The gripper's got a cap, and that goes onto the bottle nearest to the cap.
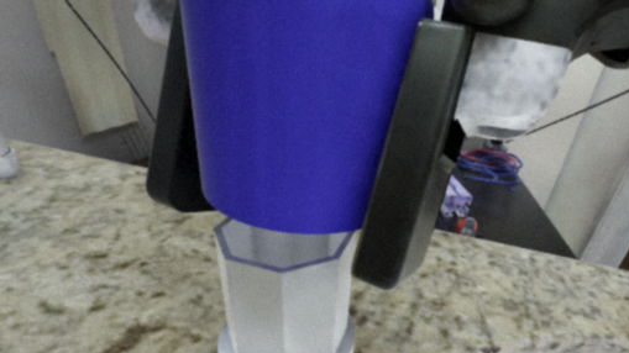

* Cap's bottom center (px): (309, 182)
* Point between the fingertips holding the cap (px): (287, 238)
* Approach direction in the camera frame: [-0.15, 0.85, 0.50]
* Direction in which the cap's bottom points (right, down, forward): [-0.15, 0.86, 0.49]
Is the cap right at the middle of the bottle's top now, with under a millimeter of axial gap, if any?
No
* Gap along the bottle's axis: 15 mm
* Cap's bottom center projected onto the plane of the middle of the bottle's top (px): (308, 246)
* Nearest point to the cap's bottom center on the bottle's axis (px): (286, 167)
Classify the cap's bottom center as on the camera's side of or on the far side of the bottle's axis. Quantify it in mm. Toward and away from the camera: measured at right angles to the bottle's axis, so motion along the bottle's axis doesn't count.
7 mm to the camera's side
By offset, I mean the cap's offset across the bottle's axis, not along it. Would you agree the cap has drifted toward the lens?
Yes
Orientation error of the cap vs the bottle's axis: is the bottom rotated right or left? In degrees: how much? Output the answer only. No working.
1 deg left
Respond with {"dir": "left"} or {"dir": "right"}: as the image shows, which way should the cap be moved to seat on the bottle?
{"dir": "left"}
